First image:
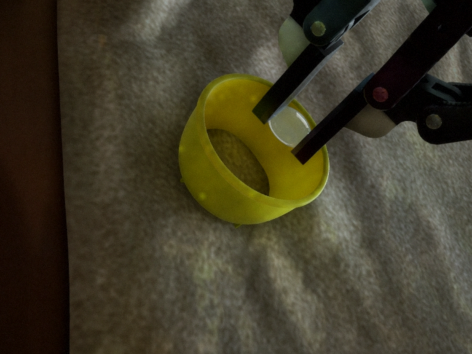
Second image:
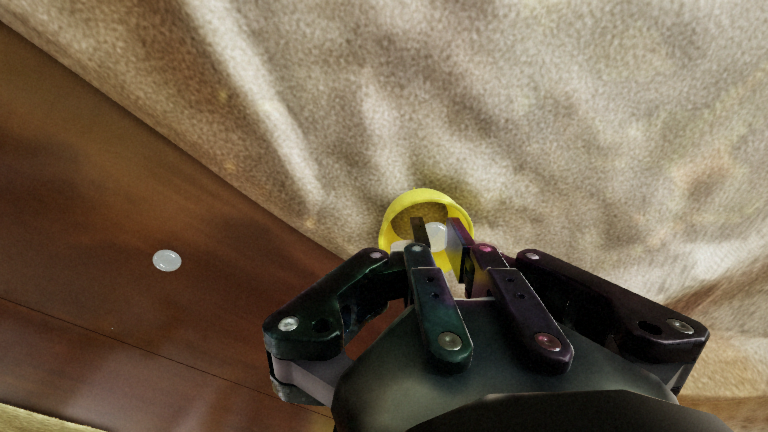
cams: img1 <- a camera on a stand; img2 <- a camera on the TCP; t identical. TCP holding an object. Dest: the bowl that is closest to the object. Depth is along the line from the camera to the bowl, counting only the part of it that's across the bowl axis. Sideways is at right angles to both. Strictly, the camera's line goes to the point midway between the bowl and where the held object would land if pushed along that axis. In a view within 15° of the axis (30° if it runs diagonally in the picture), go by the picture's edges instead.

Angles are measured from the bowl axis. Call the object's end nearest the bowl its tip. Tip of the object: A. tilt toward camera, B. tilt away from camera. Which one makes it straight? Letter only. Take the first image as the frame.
B

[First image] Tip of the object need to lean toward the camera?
No

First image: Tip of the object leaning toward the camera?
Yes

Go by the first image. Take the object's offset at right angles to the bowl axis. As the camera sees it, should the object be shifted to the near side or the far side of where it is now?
the near side

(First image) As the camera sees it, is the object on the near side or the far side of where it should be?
the far side

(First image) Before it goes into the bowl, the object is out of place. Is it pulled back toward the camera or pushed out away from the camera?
Pushed out
